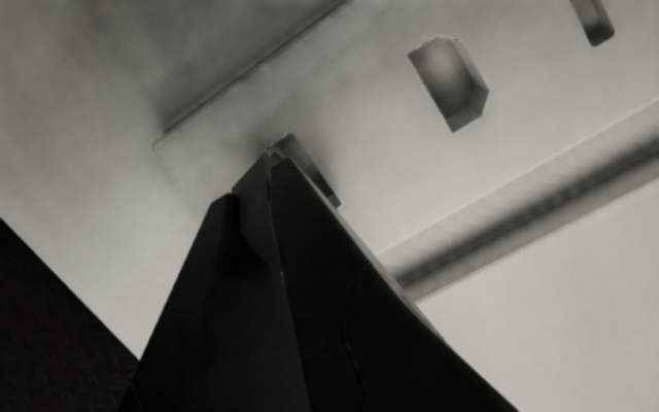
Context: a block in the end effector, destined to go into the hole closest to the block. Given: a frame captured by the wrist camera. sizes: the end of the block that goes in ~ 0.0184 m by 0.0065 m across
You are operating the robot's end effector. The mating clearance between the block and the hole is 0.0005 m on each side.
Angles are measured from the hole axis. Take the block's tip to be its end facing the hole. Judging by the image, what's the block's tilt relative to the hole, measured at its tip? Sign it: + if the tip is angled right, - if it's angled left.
2°
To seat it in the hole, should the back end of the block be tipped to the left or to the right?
right
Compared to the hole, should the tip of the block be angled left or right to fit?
Left.
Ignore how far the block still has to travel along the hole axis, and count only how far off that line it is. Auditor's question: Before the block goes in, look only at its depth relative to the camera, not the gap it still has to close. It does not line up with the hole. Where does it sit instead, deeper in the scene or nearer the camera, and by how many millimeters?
Deeper in the scene, 2.6 mm
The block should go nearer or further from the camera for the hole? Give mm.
Nearer, 2.6 mm.
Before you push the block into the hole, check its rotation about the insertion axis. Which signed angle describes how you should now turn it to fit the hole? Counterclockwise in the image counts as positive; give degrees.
-13°
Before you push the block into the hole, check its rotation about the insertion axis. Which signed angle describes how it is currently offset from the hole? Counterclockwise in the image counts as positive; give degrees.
+13°
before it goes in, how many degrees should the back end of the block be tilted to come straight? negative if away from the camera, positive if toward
-2°
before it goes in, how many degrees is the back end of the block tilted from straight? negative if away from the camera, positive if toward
+2°
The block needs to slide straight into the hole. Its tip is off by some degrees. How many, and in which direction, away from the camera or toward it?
2 degrees, away from the camera.
